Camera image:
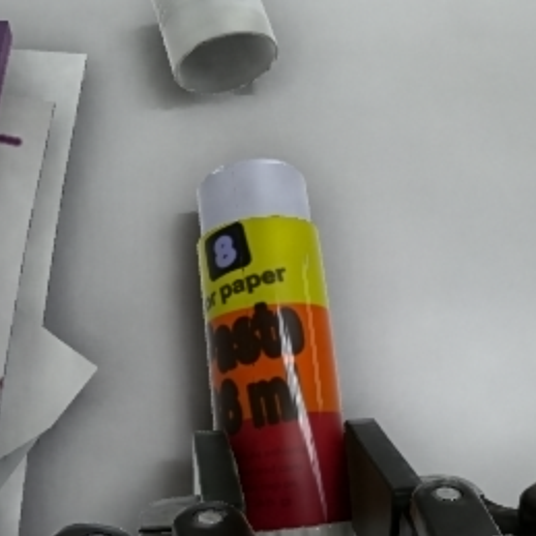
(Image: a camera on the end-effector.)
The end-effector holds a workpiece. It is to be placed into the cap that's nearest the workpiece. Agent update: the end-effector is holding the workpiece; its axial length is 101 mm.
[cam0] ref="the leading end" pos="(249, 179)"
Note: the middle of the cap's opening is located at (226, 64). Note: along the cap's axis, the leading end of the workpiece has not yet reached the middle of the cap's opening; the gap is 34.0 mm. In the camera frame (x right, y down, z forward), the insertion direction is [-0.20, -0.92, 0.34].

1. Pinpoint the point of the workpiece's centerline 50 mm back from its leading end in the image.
(273, 378)
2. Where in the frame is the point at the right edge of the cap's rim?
(275, 49)
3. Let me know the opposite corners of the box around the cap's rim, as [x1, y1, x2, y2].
[177, 33, 275, 92]
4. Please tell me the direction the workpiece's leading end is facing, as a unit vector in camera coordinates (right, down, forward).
[-0.06, -0.94, 0.33]
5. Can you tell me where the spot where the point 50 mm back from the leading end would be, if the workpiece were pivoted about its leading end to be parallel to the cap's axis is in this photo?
(303, 373)
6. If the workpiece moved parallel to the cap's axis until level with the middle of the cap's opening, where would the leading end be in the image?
(215, 67)
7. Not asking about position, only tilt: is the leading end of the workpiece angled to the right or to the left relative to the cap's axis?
right
